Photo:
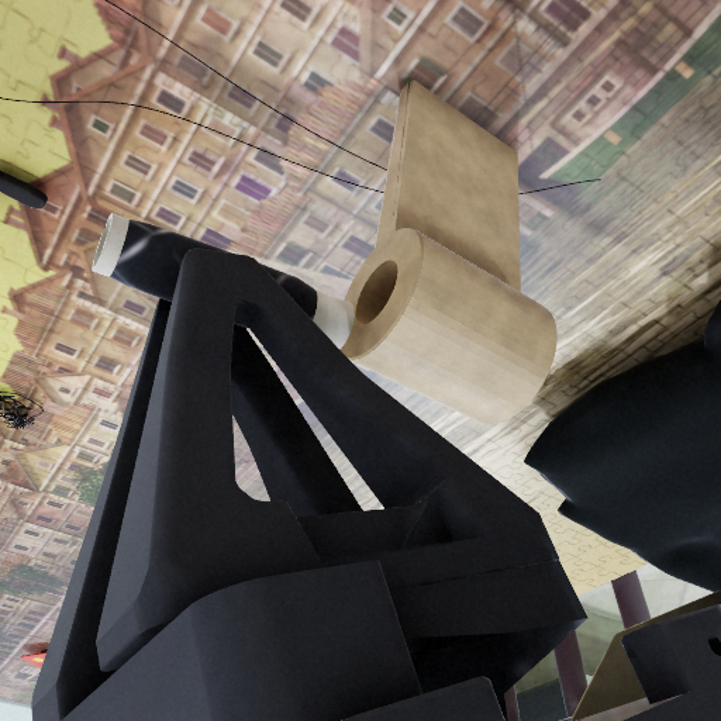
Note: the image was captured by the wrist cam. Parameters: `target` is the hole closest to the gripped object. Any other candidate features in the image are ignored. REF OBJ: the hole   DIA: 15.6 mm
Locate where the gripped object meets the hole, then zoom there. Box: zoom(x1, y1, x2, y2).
zoom(120, 150, 480, 510)
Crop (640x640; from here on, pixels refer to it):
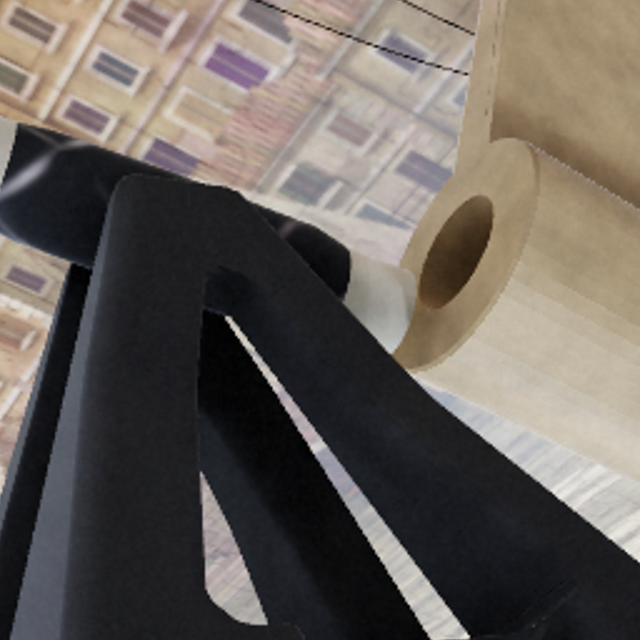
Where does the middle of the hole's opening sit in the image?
[455, 252]
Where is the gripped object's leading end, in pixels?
[392, 314]
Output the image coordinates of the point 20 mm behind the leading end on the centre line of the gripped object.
[245, 261]
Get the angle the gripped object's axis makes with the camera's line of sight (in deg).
66.1
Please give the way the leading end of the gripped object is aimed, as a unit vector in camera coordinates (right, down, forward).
[0.85, 0.29, 0.44]
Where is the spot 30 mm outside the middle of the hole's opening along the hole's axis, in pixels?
[241, 136]
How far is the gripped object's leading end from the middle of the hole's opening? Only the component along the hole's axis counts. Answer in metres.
0.0029 m
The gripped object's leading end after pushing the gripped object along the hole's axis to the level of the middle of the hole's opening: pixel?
[411, 324]
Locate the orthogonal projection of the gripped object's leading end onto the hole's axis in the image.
[436, 242]
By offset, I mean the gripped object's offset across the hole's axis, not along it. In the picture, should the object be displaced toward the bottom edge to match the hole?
No
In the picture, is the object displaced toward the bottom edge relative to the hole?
Yes
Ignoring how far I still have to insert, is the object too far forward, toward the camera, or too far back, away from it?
It's too far back.
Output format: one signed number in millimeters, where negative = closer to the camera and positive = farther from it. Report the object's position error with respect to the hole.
1.9
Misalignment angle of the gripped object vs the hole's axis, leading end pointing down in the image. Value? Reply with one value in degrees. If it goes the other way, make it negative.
-6.3
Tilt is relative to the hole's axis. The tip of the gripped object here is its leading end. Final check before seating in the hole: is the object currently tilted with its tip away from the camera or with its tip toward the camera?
It is tilted with its tip 2.2° away from the camera.
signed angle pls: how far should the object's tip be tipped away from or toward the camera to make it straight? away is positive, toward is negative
-2.2°
